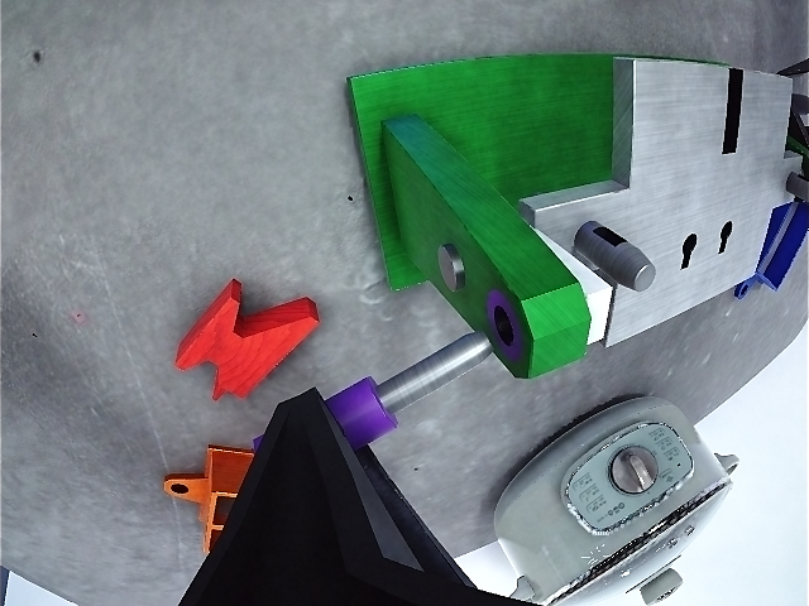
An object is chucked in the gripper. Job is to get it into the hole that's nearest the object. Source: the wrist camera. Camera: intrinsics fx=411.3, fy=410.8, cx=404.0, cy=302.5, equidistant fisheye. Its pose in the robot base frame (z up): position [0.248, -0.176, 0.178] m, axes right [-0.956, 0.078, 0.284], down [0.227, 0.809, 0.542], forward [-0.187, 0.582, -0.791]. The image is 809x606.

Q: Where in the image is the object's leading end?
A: [487, 340]
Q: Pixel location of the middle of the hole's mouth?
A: [504, 325]
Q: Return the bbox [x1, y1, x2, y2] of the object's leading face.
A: [480, 328, 495, 351]
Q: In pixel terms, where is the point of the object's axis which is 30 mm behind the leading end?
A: [379, 403]
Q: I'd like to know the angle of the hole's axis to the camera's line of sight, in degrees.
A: 70 deg
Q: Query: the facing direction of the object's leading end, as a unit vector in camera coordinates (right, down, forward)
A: [0.86, -0.50, 0.02]
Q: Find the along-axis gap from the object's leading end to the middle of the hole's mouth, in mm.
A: 4 mm
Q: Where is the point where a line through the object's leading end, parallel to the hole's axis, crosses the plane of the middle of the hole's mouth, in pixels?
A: [503, 334]
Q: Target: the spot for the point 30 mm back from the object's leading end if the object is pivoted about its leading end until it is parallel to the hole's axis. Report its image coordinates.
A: [367, 379]
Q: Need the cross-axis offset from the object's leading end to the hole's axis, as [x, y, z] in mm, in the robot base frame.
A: [0.3, -3.3, 0.5]
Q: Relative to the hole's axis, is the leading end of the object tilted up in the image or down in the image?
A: up
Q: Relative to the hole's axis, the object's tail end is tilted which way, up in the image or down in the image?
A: down
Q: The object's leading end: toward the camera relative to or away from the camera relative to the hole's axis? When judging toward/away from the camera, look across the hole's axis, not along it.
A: away
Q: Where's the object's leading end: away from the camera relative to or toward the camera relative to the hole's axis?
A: away
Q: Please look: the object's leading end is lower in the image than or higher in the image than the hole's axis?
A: lower
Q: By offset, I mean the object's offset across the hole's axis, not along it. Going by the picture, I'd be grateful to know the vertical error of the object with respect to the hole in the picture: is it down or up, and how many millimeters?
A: Down, 2 mm
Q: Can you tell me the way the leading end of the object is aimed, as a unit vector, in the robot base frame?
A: [-0.94, -0.33, -0.04]
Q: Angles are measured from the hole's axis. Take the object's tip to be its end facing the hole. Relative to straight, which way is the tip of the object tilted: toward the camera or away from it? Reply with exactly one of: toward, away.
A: toward
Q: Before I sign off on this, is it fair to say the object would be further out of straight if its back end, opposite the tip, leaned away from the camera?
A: Yes
